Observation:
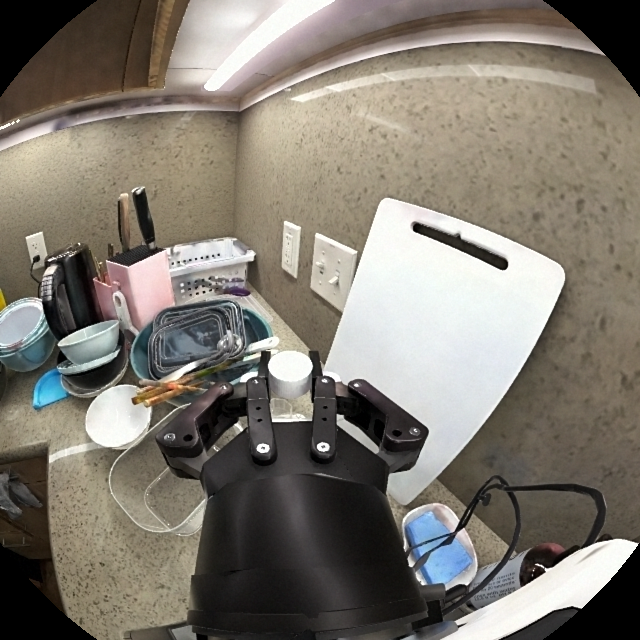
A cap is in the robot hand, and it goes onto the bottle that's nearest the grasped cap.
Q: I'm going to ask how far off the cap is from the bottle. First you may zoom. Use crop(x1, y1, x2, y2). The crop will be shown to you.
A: crop(240, 340, 360, 460)
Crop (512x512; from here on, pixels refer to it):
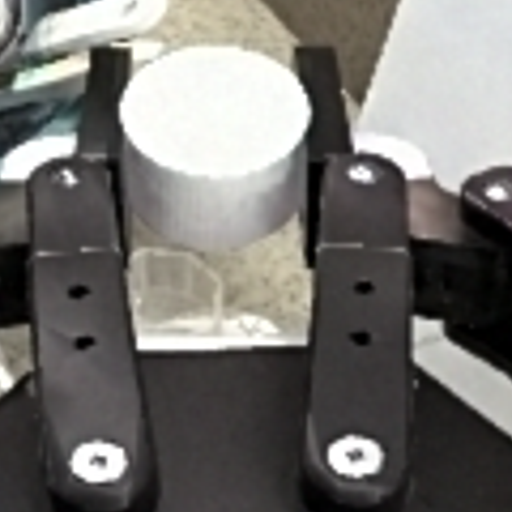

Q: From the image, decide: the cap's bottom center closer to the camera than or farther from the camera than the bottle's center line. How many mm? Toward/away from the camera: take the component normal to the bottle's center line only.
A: 2 mm closer

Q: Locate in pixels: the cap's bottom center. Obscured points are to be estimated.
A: (214, 179)

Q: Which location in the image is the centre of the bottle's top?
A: (160, 295)

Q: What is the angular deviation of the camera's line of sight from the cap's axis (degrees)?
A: 43

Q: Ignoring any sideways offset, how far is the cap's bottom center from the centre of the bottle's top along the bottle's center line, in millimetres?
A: 35 mm

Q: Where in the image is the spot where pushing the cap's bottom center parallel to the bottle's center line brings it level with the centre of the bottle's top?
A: (209, 306)

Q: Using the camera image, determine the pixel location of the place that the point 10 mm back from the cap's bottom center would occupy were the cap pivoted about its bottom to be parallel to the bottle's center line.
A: (216, 136)

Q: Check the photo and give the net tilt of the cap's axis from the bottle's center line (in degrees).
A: 2
